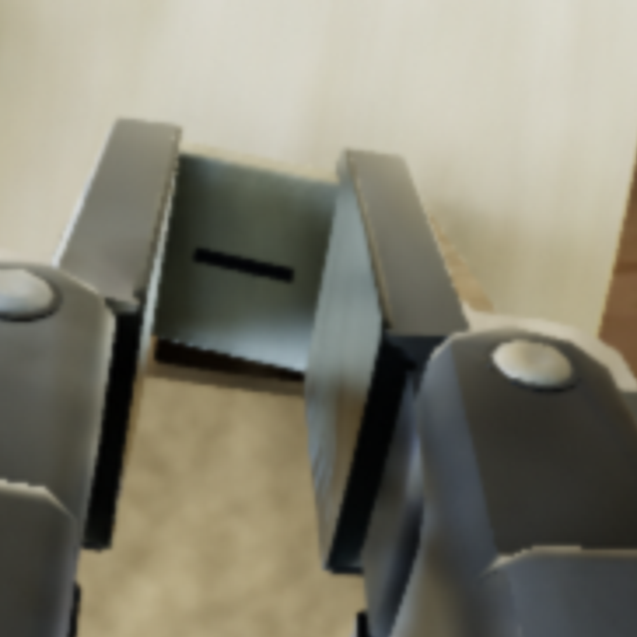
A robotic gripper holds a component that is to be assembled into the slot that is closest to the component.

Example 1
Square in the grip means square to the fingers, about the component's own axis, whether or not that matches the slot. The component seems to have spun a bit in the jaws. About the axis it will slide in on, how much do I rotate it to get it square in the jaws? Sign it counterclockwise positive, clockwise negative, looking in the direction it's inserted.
14°

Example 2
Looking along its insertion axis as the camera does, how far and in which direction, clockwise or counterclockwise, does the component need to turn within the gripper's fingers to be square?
It needs to turn 14° counterclockwise in the fingers.

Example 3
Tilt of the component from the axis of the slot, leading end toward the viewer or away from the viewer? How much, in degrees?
toward, 1°

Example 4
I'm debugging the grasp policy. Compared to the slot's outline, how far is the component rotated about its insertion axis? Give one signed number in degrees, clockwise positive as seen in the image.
15°

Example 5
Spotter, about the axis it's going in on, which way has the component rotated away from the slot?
Clockwise

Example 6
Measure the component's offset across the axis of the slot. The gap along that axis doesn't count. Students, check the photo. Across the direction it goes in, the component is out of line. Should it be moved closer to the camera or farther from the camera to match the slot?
Farther

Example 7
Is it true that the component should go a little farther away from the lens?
Yes

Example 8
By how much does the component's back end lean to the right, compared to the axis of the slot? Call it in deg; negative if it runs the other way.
0

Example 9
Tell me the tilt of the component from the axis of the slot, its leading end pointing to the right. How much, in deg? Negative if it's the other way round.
0
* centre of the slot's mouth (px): [256, 361]
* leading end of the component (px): [234, 346]
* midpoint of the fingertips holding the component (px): [246, 236]
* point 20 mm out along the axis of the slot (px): [290, 175]
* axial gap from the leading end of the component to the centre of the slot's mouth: 0.0025 m
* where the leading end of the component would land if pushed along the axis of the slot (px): [231, 368]
